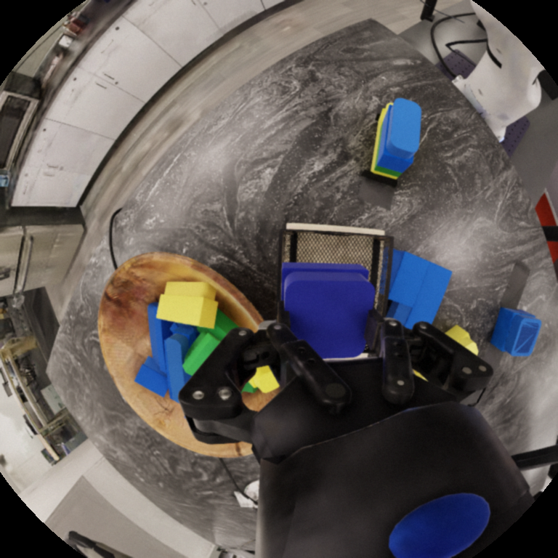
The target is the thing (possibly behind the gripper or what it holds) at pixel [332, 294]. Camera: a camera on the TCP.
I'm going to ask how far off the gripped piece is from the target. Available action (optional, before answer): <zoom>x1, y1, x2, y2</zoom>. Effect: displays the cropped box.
<zoom>180, 170, 400, 390</zoom>
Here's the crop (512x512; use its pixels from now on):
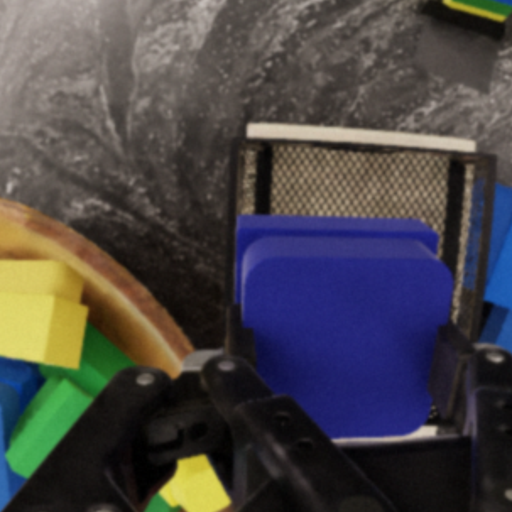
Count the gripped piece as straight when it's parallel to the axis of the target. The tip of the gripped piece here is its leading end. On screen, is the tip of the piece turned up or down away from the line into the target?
up
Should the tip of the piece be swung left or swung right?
It should be swung right.
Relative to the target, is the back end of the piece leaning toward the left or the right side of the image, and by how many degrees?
Toward the right side, 12.1 degrees
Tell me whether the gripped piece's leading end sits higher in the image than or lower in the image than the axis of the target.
Lower
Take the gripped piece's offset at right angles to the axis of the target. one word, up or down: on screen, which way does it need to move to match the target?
up
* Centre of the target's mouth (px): (354, 289)
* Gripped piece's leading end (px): (325, 304)
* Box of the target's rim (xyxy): [227, 140, 489, 425]
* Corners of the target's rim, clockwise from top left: (238, 140), (489, 157), (454, 425), (227, 403)
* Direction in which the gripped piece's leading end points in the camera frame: [0.01, -0.31, 0.95]
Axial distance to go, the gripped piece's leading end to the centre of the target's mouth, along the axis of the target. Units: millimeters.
Unclear when looking along the axis: about 0 to 18 mm. A look from the side would settle it.
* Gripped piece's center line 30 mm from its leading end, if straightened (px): (320, 328)
